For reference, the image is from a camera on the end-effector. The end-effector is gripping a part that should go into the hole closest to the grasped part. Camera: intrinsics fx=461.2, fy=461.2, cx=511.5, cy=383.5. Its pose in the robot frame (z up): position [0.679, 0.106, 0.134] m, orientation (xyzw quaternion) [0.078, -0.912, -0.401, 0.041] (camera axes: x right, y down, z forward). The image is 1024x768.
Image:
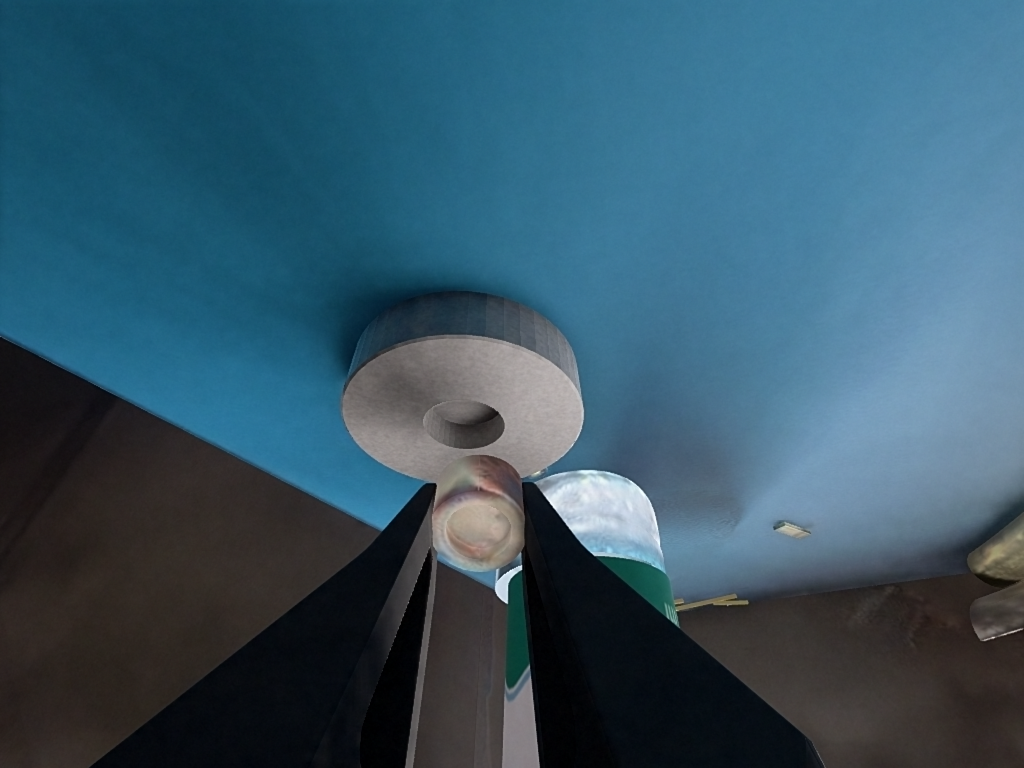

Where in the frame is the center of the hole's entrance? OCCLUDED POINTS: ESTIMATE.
(464, 425)
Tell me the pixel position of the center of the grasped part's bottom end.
(479, 490)
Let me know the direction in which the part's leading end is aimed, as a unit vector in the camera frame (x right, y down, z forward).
[-0.03, -0.41, 0.91]
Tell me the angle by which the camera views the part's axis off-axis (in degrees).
37.3
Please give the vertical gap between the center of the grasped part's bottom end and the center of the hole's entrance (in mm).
19.8
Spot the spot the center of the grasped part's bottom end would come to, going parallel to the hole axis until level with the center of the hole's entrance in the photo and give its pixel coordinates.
(482, 427)
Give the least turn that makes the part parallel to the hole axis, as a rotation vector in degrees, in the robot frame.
[-23, -3, 0]
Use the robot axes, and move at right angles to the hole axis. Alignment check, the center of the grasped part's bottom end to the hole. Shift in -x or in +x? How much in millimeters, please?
5.1 mm +x
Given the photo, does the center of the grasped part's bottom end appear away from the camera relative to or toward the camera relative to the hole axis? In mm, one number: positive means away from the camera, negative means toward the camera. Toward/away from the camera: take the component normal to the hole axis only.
0.4
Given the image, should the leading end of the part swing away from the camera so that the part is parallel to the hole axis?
no
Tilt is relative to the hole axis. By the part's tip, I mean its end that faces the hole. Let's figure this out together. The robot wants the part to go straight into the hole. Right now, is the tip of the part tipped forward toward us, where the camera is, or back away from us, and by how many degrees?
Back away from us, 23.3 degrees.
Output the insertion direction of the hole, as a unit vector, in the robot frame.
[0.00, 0.00, -1.00]
